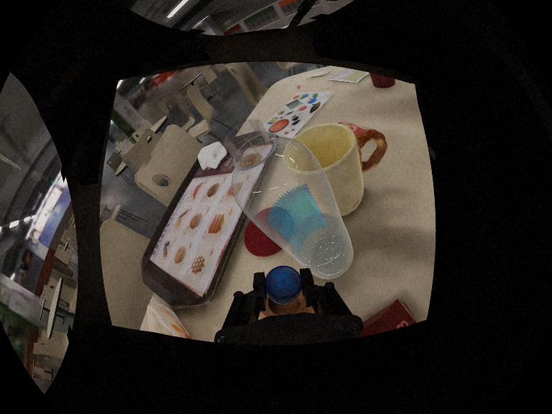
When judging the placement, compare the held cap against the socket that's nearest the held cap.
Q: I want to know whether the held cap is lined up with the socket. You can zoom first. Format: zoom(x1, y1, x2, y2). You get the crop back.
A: zoom(230, 250, 330, 350)
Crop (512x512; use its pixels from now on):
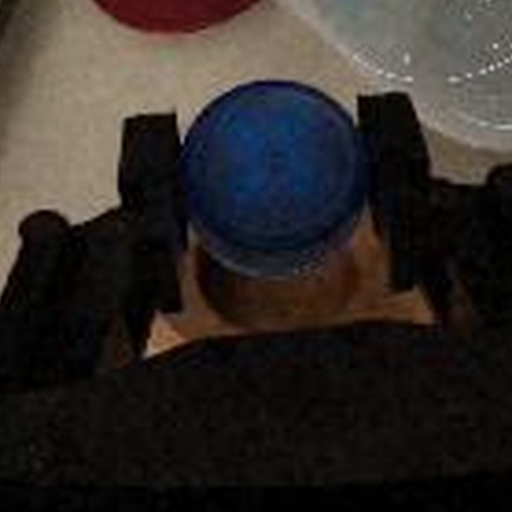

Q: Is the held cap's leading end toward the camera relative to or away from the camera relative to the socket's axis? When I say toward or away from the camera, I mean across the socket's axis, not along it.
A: away

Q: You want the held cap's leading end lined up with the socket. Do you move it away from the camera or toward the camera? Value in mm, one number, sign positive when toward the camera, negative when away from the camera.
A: 2.1

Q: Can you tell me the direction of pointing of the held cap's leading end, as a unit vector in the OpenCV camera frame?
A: [0.05, 0.68, 0.74]

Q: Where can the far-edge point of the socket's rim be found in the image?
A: [275, 189]

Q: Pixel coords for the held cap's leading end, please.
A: [274, 194]

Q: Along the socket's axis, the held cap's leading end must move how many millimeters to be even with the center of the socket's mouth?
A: 25.1 mm

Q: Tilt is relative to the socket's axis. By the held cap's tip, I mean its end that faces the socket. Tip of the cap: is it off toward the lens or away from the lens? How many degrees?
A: Away from the lens, 7°

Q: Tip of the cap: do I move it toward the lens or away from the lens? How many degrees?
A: Toward the lens, 7°

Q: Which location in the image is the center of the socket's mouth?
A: [277, 261]

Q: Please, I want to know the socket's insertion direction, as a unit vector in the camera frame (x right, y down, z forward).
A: [0.04, 0.76, 0.65]

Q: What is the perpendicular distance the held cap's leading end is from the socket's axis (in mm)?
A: 2.1
